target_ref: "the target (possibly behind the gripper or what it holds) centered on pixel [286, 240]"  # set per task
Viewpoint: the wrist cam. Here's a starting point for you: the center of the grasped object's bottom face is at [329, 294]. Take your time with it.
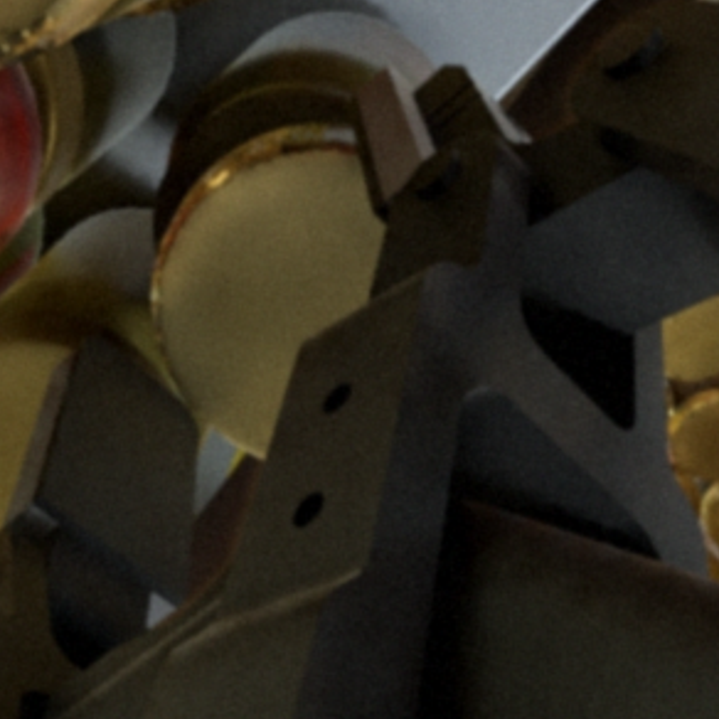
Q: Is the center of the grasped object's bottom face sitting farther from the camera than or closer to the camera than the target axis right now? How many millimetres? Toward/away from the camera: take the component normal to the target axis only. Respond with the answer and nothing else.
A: Farther, 1.8 mm
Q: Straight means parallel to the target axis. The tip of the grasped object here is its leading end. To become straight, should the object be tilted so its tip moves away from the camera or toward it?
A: It should be tilted so its tip moves toward the camera.
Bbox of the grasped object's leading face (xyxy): [161, 122, 503, 447]
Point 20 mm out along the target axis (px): [264, 287]
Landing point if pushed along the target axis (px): [336, 270]
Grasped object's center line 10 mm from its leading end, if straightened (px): [321, 321]
